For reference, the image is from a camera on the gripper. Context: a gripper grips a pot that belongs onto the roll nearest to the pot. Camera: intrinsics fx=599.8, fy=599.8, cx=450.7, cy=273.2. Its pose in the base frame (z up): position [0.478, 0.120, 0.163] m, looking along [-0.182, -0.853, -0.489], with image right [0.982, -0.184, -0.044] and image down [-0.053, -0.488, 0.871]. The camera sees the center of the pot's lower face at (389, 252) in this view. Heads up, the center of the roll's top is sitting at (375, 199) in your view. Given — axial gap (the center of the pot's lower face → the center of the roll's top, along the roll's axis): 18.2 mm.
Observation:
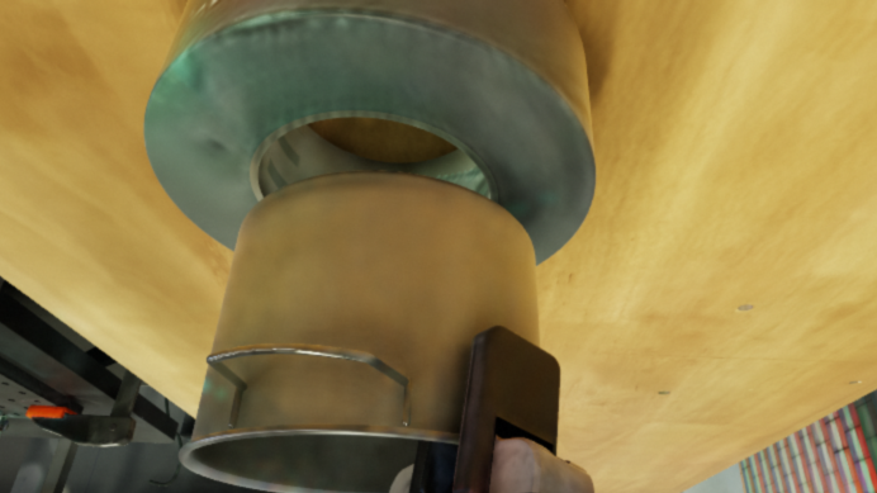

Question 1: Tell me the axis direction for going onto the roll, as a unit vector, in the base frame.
[0.00, 0.00, -1.00]
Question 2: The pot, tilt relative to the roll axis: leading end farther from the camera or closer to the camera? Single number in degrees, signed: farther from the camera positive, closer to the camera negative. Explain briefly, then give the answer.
If it were straight, the pot would be seen about 59° from end-on
It's seen about 60° from end-on
Its tail end leans 60 - 59 = 1° farther from the camera, so its leading end points closer to the camera
Answer: -1
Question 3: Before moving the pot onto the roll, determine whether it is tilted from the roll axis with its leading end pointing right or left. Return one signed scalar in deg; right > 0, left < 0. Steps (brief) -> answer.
Leading end at (389, 252)
50 mm back along its center line: (378, 408)
If it were straight, that would be at (372, 407)
The difference has a component of 5.3 px right
At about 3.63 px/mm, that's 5.3 / 3.63 = 1.5 mm
Its tail end leans asin(1.5 / 50) = 2° that way, so its leading end points left
Answer: -2
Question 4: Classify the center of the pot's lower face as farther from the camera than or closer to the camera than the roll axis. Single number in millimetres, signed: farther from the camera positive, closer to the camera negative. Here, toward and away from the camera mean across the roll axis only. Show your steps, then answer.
Leading end at (389, 252), roll at (375, 199)
Gap along the axis ≈ 18.2 mm
Pushed straight on, it lands at (395, 205)
Its miss has a component of 4.2 px farther from the camera
Scale that way ≈ 1.77 px/mm
Offset = 4.2 / 1.77 = 2.4 mm
Answer: 2.4
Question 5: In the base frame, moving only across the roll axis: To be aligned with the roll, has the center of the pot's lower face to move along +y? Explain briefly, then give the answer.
Move right ≈ -6.5 mm, along [0.94, -0.34, 0.00]
Move farther from the camera ≈ -2.4 mm, along [-0.34, -0.94, 0.00]
y: -6.5 × -0.34 + -2.4 × -0.94 = 4.5 mm
Answer: Yes
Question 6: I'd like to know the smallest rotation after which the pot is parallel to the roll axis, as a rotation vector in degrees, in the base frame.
[-2, -1, 0]
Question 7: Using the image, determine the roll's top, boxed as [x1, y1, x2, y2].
[143, 11, 595, 297]
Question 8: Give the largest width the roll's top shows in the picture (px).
458
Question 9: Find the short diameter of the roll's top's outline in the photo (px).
277
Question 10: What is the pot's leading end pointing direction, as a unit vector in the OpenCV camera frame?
[0.02, -0.88, 0.47]
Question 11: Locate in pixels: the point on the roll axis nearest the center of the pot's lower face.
(369, 246)
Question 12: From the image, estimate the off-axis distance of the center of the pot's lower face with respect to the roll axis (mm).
6.9
